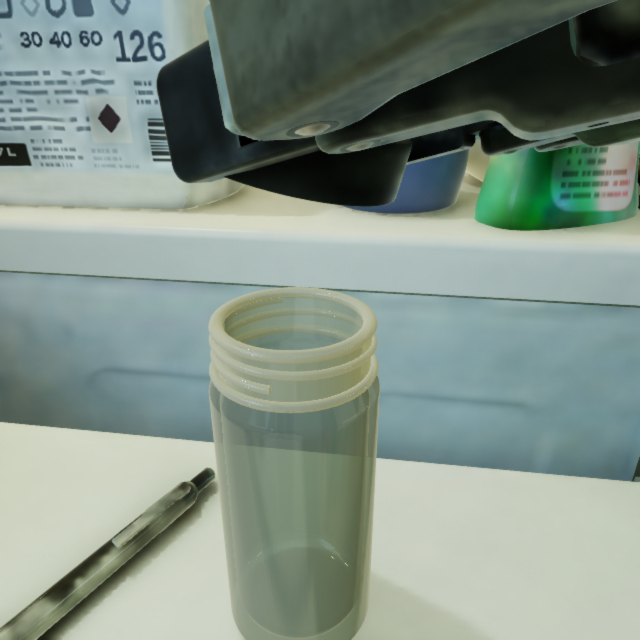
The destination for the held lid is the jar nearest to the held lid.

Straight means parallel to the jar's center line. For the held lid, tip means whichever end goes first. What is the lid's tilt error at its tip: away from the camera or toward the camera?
The tip is off by 3° away from the camera.

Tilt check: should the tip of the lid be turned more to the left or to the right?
right

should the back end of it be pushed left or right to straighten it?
left
